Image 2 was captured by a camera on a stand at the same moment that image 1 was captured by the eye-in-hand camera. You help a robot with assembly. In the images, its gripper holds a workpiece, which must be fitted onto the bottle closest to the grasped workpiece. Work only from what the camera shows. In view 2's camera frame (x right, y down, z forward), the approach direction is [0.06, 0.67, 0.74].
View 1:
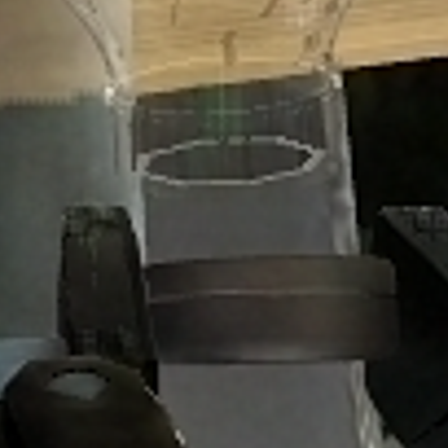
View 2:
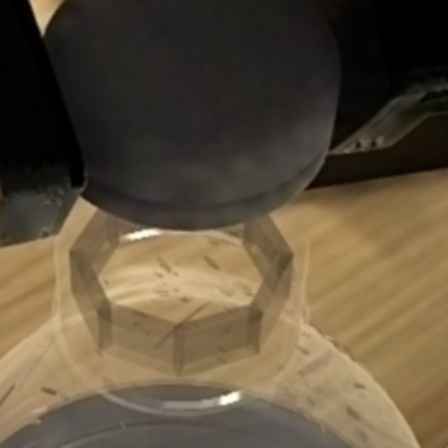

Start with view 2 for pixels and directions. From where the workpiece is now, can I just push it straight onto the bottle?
No. Swing the workpiece's tail end 2° left and 6° away from the camera, pivoting on its leading end. Shift the workpiece 5 mm towards the camera. Then guide it straight on.

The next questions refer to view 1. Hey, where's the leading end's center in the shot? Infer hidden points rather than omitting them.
x=260, y=265

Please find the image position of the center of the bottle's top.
x=227, y=163

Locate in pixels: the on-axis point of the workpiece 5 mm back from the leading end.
x=263, y=315

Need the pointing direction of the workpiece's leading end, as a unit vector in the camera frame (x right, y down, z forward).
[-0.02, -0.97, 0.25]

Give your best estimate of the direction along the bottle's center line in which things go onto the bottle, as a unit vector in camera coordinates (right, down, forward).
[-0.02, -0.93, 0.36]

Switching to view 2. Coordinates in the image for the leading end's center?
x=183, y=123

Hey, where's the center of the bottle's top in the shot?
x=180, y=252

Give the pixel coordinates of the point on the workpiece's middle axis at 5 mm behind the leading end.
x=186, y=82

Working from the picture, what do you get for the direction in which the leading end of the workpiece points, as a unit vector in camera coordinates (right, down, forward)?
[0.03, 0.58, 0.81]

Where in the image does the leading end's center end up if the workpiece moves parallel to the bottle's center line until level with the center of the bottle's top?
x=181, y=218

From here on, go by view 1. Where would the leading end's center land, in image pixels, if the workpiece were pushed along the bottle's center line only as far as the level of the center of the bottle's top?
x=250, y=152
